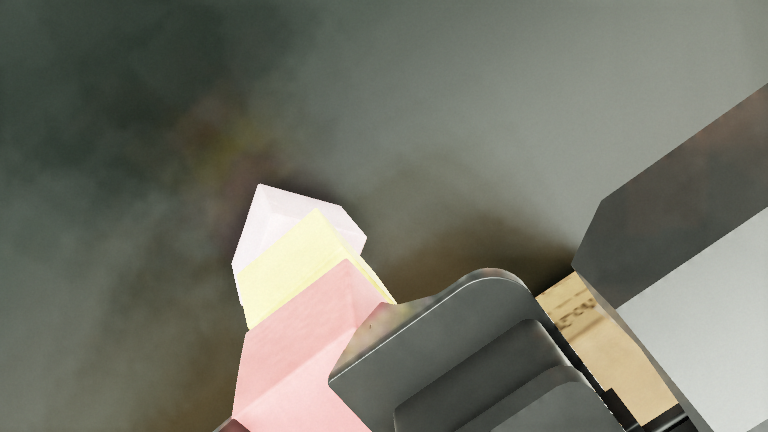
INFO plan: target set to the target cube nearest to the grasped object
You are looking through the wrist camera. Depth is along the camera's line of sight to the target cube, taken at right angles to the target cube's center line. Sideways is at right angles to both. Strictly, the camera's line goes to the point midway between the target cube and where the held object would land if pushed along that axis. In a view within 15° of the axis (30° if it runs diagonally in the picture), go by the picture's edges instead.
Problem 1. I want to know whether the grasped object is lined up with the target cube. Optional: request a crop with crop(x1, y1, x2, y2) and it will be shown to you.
crop(200, 162, 470, 432)
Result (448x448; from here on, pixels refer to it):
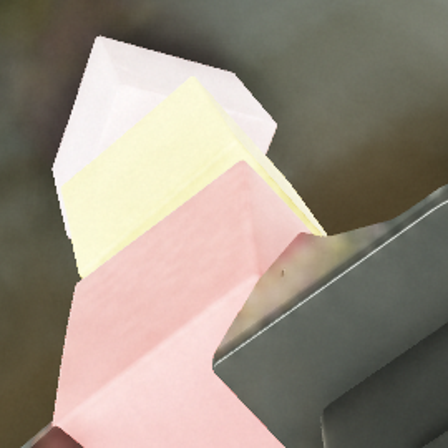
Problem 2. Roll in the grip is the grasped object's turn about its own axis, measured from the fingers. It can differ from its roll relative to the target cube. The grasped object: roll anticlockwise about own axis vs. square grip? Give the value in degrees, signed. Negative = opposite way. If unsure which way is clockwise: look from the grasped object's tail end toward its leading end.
1
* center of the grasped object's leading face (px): (228, 290)
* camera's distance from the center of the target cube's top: 17.1 cm
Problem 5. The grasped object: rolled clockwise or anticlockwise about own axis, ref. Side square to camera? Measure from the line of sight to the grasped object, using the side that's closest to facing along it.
anticlockwise
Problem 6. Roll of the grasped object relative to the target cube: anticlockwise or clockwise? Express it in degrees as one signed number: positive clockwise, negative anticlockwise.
-1
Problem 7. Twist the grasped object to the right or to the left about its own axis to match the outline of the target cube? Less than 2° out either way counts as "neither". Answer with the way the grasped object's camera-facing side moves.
neither
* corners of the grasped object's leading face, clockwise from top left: (73, 281), (242, 153), (375, 298), (215, 413)
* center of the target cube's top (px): (220, 269)
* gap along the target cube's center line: 7.3 mm
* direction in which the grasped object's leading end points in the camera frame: [-0.12, -0.36, 0.92]
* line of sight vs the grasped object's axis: 33°
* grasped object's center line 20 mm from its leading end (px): (235, 365)
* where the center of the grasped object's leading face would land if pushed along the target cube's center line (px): (218, 268)
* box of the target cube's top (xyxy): [75, 138, 350, 389]
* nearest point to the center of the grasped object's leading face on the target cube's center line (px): (230, 291)
